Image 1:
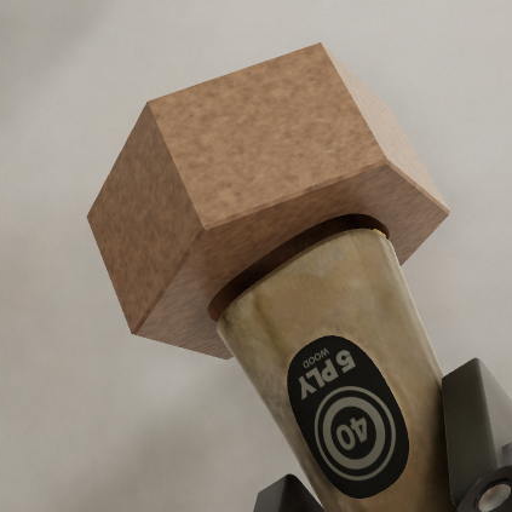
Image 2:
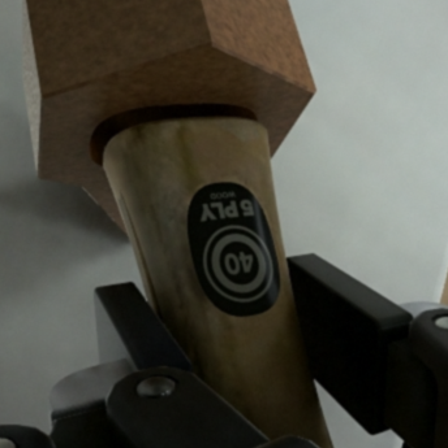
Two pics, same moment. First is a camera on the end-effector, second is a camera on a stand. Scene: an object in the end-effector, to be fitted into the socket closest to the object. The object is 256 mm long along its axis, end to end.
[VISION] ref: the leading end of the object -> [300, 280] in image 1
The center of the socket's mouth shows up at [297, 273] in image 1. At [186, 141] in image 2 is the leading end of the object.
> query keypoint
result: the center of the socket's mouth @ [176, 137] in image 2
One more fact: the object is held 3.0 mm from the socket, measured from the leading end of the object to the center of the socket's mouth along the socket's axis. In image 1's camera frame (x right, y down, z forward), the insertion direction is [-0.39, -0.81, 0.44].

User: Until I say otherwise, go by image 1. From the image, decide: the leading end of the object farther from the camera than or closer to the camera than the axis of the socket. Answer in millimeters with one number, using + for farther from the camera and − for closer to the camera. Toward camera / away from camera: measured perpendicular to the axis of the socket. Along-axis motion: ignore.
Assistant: -3.1

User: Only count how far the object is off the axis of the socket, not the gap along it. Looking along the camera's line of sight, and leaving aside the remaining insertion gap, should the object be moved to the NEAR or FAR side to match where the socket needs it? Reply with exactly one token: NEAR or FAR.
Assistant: FAR

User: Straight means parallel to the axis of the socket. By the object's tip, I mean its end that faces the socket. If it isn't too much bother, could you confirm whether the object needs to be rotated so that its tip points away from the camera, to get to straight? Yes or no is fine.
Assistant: Yes

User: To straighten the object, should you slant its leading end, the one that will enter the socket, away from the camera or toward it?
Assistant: away
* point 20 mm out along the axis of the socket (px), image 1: [343, 367]
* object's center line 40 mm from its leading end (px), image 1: [400, 487]
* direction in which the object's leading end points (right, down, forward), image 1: [-0.40, -0.82, 0.41]
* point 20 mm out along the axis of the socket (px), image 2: [195, 221]
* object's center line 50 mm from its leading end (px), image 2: [237, 377]
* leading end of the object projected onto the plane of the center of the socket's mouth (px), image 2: [183, 129]
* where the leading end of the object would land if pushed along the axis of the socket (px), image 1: [293, 266]

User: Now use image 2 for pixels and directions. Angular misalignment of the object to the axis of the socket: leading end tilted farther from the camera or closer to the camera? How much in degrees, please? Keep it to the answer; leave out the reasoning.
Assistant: closer, 1°
